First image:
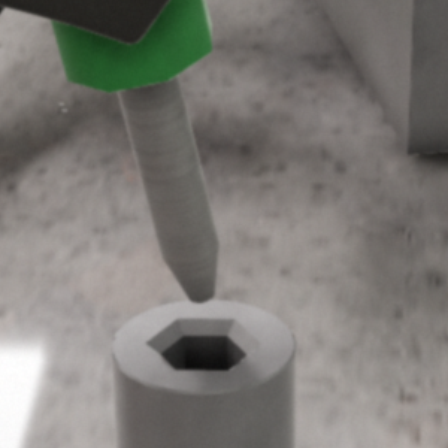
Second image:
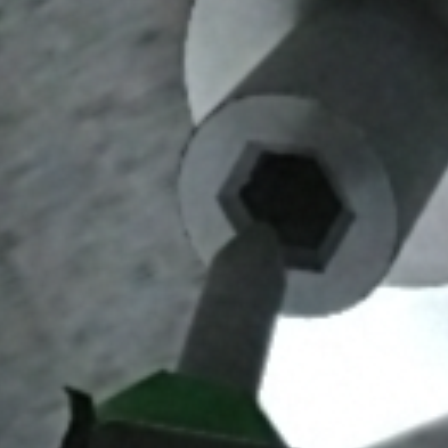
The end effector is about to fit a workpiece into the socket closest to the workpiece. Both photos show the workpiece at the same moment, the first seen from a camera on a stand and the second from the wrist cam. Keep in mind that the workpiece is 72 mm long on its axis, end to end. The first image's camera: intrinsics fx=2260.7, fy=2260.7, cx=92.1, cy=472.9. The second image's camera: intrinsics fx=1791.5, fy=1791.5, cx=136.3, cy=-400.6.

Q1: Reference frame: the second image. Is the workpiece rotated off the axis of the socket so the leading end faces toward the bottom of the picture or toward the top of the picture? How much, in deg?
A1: up, 7.4 deg
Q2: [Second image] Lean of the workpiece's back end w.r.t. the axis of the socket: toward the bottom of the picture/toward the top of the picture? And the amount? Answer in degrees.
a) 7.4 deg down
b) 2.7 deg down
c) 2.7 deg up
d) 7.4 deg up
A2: a
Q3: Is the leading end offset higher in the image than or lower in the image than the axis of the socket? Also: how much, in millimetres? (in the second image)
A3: lower, 0.4 mm
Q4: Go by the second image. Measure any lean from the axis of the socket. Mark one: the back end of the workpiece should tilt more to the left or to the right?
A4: left
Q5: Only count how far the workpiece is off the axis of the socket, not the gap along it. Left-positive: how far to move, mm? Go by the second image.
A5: -0.6 mm
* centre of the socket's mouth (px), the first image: [203, 344]
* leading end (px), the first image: [202, 297]
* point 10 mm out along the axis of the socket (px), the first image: [201, 269]
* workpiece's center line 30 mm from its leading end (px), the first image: [144, 70]
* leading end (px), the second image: [259, 234]
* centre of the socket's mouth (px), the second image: [285, 206]
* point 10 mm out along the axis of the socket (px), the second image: [252, 250]
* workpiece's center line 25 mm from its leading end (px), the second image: [209, 410]
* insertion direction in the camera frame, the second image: [0.37, -0.08, 0.92]
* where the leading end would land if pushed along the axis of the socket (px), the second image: [279, 209]
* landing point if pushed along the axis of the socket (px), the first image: [203, 341]
